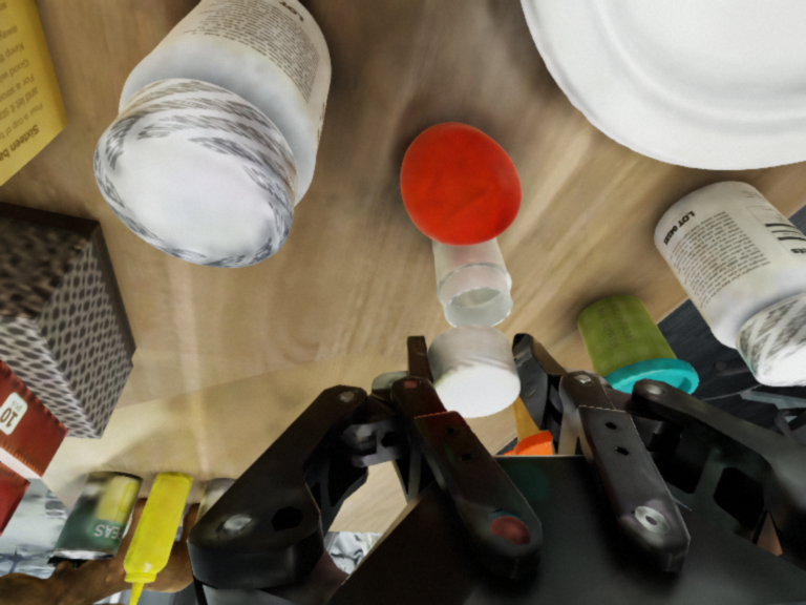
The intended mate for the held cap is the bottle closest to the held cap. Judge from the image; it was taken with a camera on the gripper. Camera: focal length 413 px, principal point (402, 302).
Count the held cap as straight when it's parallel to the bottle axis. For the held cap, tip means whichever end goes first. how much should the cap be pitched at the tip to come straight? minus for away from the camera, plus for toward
+6°

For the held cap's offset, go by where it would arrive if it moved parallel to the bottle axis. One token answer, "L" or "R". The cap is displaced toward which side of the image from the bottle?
L

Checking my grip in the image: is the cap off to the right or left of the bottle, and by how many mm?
Left, 7.1 mm

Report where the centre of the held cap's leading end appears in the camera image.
(468, 352)

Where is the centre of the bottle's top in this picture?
(478, 310)

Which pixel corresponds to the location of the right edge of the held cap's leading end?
(510, 345)

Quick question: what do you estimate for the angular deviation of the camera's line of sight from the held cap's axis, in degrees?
51°

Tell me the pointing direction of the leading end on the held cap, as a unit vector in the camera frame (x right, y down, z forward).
[-0.04, -0.68, 0.73]

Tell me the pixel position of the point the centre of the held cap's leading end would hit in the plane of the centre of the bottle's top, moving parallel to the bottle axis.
(461, 311)
